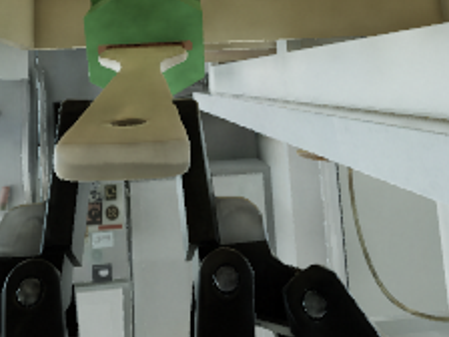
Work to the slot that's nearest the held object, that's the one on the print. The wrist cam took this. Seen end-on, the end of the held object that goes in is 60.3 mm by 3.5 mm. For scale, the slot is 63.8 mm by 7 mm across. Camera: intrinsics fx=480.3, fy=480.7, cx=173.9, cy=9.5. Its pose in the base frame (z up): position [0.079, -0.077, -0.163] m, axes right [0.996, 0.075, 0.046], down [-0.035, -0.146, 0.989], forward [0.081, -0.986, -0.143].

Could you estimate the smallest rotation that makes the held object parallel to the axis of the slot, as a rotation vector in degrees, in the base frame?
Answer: [14, 0, 3]
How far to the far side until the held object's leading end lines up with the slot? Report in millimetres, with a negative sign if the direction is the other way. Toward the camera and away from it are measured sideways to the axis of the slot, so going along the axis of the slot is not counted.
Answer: 0.3
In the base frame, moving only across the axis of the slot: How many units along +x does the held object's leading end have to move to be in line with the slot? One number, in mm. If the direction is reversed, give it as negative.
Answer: 0.2
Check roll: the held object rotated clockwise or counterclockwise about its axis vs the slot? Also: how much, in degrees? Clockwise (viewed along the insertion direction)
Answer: 1° clockwise
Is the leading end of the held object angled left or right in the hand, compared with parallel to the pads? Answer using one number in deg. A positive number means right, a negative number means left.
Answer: 1
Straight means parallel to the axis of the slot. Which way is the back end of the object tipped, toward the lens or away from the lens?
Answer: Toward the lens
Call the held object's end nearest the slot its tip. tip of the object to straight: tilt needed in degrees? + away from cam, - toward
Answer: -15°
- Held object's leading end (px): (144, 49)
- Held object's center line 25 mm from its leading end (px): (143, 51)
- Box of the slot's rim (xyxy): [105, 41, 184, 54]
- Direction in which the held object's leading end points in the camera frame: [-0.05, 0.01, 1.00]
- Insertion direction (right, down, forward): [0.00, -0.24, 0.97]
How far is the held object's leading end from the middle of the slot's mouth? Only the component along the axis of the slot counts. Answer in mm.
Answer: Unclear from this far: about 0 to 38 mm. A closer look would settle it.
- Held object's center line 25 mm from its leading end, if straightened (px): (142, 60)
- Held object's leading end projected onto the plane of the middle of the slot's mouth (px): (144, 47)
